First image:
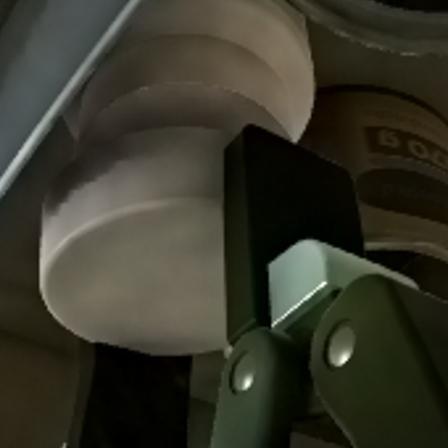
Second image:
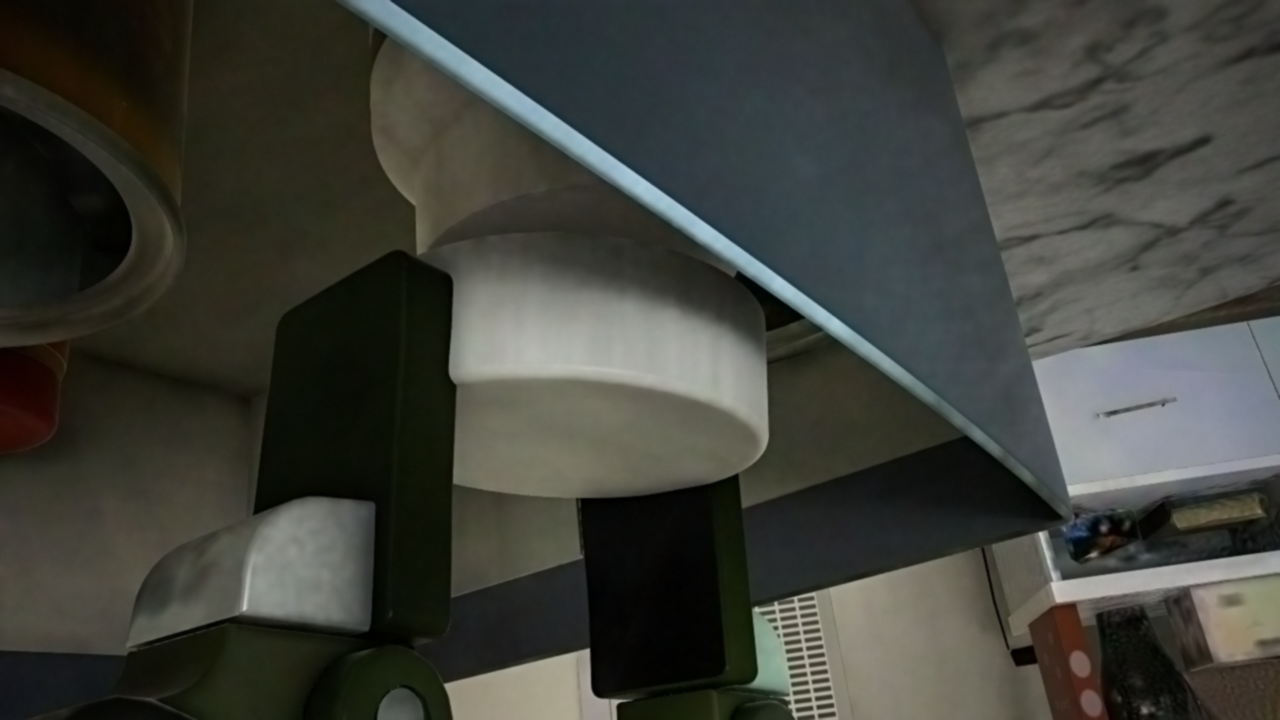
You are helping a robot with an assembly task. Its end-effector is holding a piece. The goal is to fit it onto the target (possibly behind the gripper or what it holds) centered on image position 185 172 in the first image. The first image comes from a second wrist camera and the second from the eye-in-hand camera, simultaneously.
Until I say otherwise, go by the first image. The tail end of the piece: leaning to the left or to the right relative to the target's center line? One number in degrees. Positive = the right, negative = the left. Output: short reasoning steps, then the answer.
Leading end at (174,216)
10 mm back along its center line: (178,263)
If it were straight, that would be at (172,259)
The difference has a component of 5.1 px to the right
At about 5.87 px/mm, that's 5.1 / 5.87 = 0.9 mm
Its tail end leans asin(0.9 / 10) = 5° that way, so its leading end points to the left
Answer: 5
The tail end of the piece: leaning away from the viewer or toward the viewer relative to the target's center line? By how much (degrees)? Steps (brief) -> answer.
If it were straight, the piece would be seen about 46° from end-on
It's seen about 53° from end-on
Its tail end leans 53 - 46 = 7° away from the viewer, so its leading end points toward the viewer
Answer: away, 7 degrees
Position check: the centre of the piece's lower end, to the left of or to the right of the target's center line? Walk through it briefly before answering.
Leading end at (174,216), target at (185,172)
Gap along the axis ≈ 8.2 mm
Pushed straight on, it lands at (175,184)
Its miss has a component of 9.9 px to the left
Scale that way ≈ 5.48 px/mm
Offset = 9.9 / 5.48 = 1.8 mm
Answer: left
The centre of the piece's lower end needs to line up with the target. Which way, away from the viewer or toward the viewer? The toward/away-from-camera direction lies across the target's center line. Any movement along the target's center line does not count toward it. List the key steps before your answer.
The first image: leading end at (174,216), target at (185,172)
The second image: leading end at (570,326), target at (581,277)
Let g be the gap along the axis, d the offset away from the first image's camera, and s the offset to the right in the first image
s ≈ -1.8 mm
In the first image it looks 7.8 mm out along the axis: 0.69 g + 0.72 d + 0.01 s = 7.8
In the second image it looks 5.8 mm out along the axis: 0.87 g - 0.19 d + 0.45 s = 5.8
Solving: g = 8.2 mm, d = 3.0 mm
Answer: toward
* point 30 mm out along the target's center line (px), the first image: (182,303)
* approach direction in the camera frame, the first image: [0.06, -0.77, 0.64]
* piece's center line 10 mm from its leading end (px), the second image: (566,403)
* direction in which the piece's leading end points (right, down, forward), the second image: [0.02, -0.93, 0.38]
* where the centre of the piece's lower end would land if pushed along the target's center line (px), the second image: (564,267)
